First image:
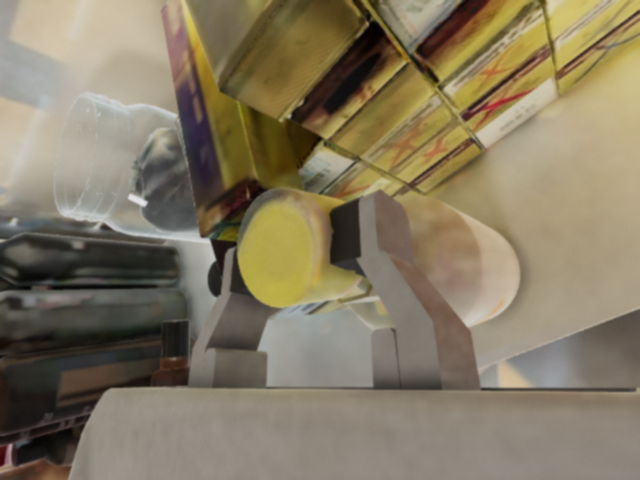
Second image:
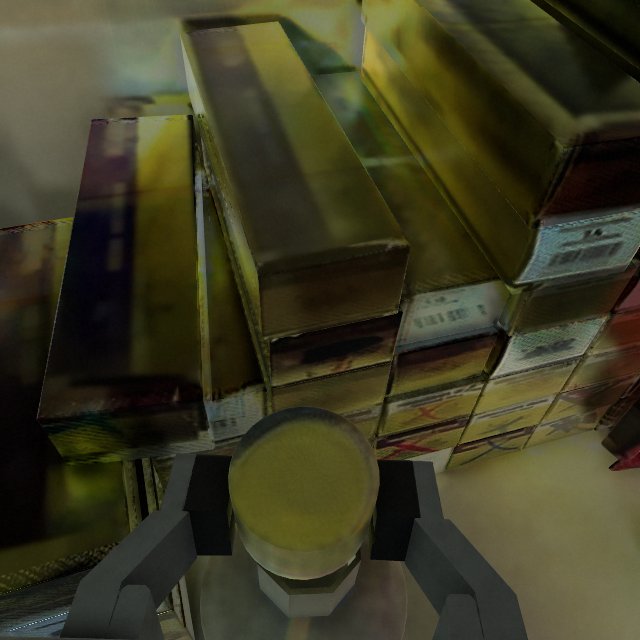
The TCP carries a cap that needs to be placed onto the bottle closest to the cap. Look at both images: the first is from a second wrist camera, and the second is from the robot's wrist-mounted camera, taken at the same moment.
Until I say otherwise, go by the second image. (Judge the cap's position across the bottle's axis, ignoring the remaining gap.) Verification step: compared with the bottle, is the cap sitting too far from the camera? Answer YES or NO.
YES
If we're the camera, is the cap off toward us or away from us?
away from us
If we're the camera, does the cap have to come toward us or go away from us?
toward us
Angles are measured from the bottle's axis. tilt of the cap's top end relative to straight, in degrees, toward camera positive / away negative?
+3°
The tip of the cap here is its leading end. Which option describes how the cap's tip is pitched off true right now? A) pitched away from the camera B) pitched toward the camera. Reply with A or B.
A
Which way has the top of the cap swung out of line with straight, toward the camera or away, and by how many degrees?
Toward the camera, 3°
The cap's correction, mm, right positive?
1.9 mm
